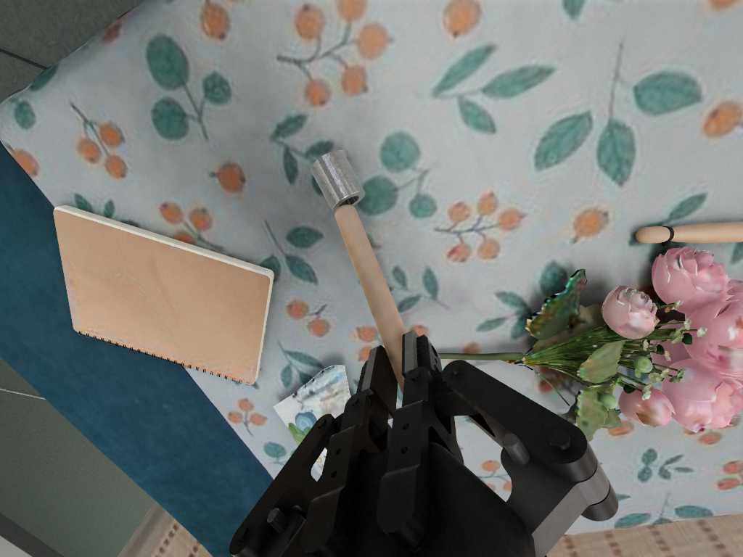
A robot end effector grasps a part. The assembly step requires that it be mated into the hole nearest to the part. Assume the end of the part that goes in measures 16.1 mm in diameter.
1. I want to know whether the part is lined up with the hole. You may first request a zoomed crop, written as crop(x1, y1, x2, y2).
crop(290, 170, 390, 270)
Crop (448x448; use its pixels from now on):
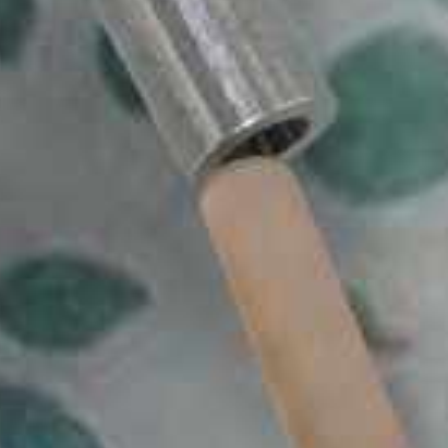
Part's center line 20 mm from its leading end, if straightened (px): (299, 281)
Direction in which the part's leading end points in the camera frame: [-0.34, -0.86, 0.38]
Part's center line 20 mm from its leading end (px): (280, 272)
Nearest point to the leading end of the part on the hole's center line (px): (274, 162)
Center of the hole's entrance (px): (265, 146)

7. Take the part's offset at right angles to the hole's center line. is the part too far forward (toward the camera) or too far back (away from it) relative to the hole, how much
too far forward, 2.9 mm

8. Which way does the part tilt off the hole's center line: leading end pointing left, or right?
Right

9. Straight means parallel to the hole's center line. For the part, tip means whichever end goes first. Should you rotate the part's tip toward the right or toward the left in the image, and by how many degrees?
Toward the left, 6°
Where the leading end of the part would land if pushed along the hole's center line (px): (232, 158)

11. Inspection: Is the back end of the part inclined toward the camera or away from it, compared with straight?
The back end is inclined 20° toward the camera.
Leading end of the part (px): (241, 175)
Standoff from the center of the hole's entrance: 3.2 mm
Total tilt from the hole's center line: 21°
